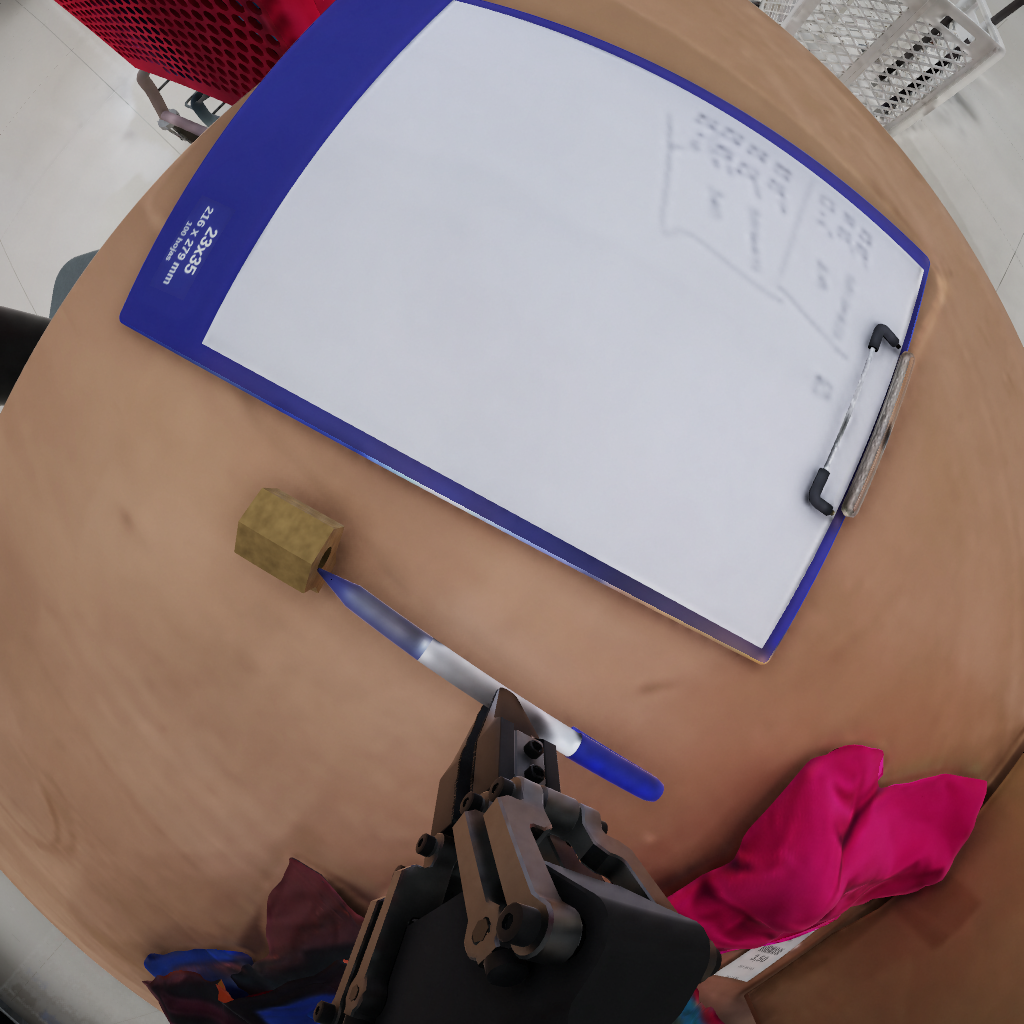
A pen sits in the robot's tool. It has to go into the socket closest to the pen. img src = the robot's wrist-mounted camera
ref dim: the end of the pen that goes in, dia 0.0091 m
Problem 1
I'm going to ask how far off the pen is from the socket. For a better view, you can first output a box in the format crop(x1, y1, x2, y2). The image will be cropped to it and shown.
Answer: crop(250, 490, 400, 640)
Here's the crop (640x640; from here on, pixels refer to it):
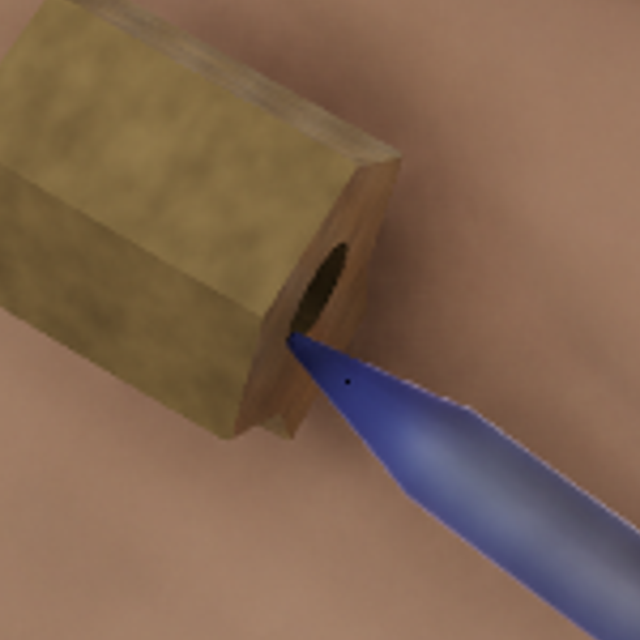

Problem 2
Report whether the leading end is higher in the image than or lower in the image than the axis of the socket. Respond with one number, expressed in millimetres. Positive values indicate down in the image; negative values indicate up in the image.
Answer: 4.4

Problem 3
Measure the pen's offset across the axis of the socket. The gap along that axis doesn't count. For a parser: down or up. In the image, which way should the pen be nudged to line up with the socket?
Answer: up

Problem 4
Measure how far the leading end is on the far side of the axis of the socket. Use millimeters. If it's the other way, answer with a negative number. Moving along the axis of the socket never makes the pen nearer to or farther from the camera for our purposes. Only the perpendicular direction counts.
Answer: -3.3

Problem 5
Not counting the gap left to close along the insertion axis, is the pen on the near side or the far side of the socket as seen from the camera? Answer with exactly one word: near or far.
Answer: near

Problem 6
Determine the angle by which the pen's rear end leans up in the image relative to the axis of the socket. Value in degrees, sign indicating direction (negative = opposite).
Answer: -9

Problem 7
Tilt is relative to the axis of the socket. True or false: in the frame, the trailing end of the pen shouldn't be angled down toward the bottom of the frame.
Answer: True

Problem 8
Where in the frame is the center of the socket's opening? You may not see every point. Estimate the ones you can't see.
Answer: (317, 294)

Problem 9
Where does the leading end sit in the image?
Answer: (291, 338)

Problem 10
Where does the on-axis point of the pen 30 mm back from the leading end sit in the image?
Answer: (575, 554)

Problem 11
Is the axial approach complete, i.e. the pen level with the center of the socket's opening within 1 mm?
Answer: yes

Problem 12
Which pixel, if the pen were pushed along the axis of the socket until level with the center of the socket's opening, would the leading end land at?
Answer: (286, 335)
